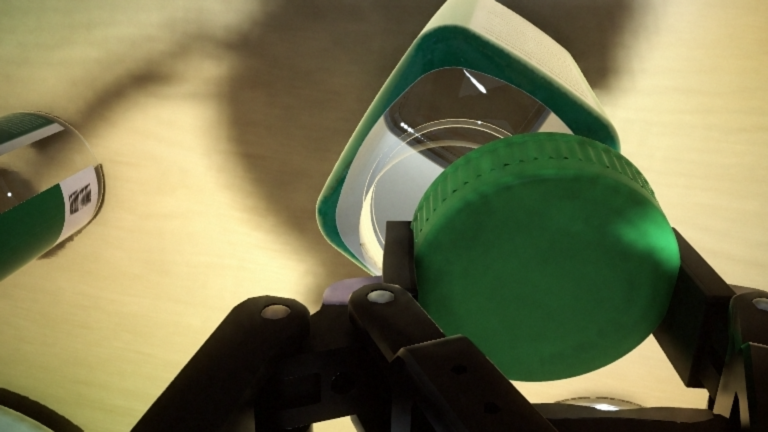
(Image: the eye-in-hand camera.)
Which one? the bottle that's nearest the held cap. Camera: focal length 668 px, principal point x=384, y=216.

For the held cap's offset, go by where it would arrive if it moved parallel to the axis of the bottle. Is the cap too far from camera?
No

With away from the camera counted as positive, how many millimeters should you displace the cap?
6.7 mm

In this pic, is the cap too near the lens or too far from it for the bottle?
Too near

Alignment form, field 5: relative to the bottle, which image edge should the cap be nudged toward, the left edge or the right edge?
Left edge

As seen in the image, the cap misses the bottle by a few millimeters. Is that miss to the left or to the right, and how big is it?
To the right, 20.3 mm

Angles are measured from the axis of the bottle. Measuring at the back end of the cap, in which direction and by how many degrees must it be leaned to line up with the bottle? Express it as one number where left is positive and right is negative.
+7°

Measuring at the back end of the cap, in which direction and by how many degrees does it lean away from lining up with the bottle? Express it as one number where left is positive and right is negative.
-7°

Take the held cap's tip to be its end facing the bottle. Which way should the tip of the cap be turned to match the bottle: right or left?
Right

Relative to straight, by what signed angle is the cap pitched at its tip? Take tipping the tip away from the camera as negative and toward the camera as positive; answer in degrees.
+10°

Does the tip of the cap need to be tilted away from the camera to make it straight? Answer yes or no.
yes
